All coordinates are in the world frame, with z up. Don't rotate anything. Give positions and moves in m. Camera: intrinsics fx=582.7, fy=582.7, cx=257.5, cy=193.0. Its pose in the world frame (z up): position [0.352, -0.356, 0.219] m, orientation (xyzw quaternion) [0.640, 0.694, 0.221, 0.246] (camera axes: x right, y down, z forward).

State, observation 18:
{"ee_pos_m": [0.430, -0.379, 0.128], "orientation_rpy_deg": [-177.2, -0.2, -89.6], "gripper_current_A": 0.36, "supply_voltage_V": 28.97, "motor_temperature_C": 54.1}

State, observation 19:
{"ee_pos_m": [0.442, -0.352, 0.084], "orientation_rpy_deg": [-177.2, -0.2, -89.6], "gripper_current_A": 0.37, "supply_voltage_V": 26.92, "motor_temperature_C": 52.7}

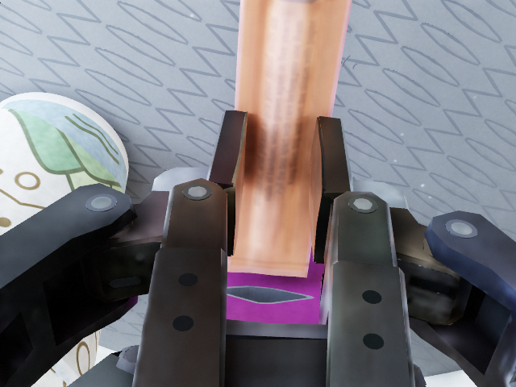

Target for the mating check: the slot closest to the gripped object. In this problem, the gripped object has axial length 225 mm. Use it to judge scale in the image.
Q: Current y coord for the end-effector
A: -0.352 m
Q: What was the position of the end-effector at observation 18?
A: [0.430, -0.379, 0.128]
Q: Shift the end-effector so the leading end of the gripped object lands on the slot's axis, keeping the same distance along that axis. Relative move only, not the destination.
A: [0.000, 0.000, 0.002]
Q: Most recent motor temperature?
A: 52.7 C
